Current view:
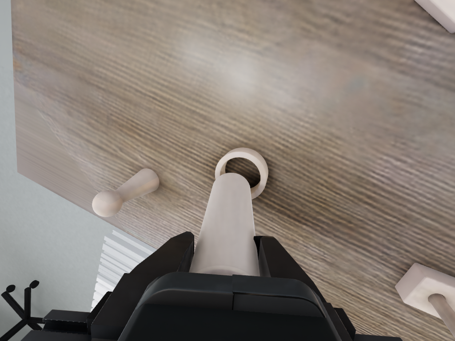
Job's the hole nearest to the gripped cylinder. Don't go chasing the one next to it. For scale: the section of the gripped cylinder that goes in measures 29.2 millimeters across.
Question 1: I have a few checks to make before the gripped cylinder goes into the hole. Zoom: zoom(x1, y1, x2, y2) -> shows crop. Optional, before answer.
zoom(80, 120, 290, 330)
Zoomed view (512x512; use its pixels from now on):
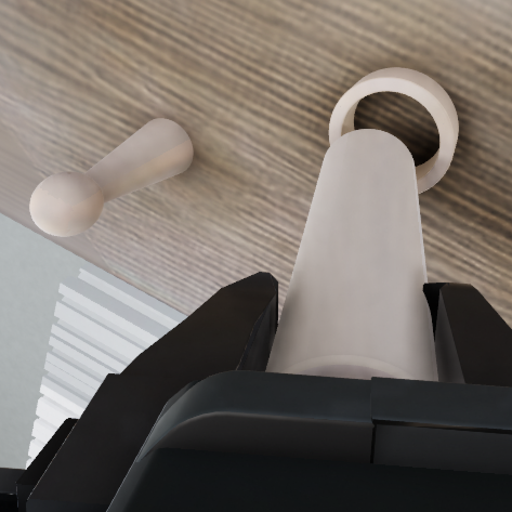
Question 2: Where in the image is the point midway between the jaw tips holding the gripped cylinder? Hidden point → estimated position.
[354, 339]
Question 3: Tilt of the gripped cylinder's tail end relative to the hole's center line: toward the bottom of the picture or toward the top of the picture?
down
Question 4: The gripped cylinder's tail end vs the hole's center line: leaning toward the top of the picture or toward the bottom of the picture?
down
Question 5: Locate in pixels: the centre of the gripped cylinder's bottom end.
[368, 171]
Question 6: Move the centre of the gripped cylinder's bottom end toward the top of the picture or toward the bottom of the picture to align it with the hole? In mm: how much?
9.0 mm up
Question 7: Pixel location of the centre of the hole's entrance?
[389, 140]
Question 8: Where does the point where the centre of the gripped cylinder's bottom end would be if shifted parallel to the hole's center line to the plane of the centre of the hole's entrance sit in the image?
[372, 164]
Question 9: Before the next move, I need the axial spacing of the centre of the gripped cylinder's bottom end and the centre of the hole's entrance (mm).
5.3
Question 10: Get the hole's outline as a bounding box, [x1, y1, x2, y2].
[341, 92, 439, 185]
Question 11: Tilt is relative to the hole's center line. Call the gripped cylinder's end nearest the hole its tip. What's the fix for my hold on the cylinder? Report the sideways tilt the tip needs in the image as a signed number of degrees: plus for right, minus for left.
12°
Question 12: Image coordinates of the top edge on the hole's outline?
[390, 91]
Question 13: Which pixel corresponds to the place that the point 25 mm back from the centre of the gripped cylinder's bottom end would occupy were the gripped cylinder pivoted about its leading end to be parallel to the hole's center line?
[345, 207]
